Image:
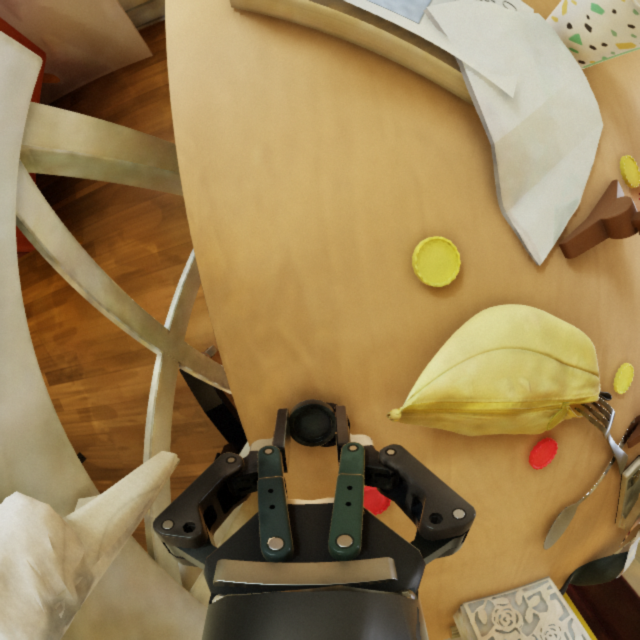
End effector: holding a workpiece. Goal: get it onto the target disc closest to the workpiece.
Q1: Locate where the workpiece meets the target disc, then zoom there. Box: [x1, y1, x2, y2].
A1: [260, 330, 410, 480]
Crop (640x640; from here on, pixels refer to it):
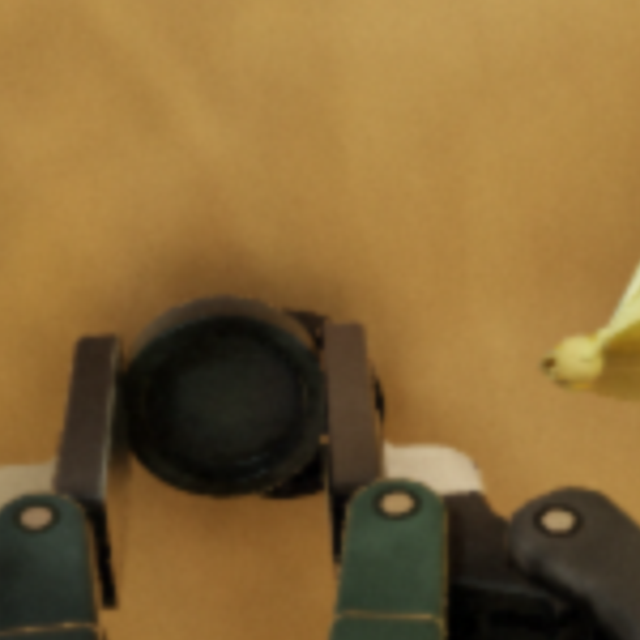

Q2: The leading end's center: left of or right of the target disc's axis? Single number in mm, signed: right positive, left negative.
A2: -9.0

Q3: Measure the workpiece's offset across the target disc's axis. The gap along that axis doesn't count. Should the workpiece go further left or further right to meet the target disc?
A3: right

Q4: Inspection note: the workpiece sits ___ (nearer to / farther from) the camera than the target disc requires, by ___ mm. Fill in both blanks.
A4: Nearer to, 8.0 mm

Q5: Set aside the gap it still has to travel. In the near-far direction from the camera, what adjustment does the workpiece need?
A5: Move it farther from the camera.

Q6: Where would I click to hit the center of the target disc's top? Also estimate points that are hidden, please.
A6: (284, 417)

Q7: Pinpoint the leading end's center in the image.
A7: (223, 387)

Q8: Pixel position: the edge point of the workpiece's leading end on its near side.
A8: (215, 294)

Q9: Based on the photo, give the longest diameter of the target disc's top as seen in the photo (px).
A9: 202 px

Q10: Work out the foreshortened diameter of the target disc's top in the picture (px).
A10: 170 px

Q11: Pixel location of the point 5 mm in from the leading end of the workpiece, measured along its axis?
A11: (224, 403)

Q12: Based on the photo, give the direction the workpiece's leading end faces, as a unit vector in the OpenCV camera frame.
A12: [-0.05, -0.19, 0.98]

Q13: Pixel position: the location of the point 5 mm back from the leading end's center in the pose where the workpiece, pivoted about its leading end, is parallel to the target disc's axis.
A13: (223, 403)

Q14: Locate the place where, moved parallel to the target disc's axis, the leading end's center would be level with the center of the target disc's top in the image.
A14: (223, 377)
